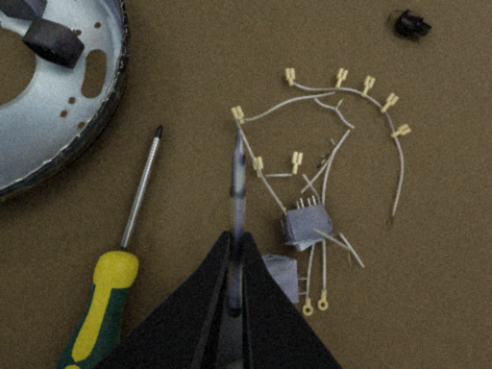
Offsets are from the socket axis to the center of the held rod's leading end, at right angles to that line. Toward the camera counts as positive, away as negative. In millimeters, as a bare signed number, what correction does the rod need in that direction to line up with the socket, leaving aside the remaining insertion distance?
2.7
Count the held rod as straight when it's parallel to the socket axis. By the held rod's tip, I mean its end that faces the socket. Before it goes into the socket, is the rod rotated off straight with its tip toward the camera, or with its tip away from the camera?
It's rotated with its tip away from the camera.
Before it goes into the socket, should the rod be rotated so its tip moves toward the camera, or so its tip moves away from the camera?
It should be rotated so its tip moves toward the camera.
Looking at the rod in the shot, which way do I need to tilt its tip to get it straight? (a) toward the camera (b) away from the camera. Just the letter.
a
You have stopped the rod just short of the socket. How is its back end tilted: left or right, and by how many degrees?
Left, 6°
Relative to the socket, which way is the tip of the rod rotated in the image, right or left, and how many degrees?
Right, 6 degrees
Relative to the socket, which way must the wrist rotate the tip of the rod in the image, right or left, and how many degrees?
Left, 6 degrees
